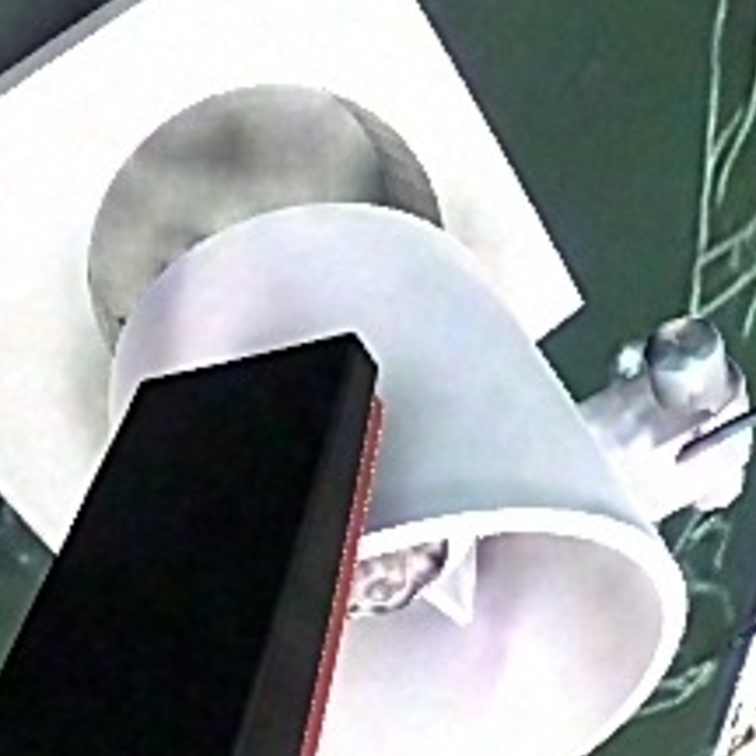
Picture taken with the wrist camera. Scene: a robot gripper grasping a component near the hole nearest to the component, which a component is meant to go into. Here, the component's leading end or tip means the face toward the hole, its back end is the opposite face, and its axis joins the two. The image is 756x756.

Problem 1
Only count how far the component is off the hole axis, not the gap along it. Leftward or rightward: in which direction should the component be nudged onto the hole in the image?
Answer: Leftward

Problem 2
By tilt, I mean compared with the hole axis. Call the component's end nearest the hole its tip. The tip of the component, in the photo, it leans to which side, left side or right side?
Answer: right

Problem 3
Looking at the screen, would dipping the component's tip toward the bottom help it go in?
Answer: Yes

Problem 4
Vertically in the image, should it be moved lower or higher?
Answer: Higher
